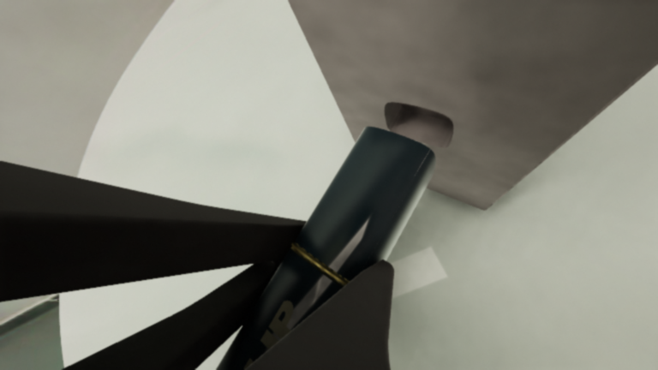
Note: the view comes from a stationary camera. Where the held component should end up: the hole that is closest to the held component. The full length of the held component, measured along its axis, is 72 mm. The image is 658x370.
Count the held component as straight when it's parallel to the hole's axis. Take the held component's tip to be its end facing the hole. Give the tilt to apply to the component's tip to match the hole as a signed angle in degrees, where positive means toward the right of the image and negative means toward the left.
-2°
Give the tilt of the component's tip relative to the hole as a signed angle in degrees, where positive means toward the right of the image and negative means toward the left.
+2°
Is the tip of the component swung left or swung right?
It's swung right.
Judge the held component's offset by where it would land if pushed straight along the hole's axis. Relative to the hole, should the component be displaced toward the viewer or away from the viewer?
Away from the viewer
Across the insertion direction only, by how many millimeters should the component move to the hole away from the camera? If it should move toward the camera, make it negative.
+7.3 mm
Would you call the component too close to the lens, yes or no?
Yes
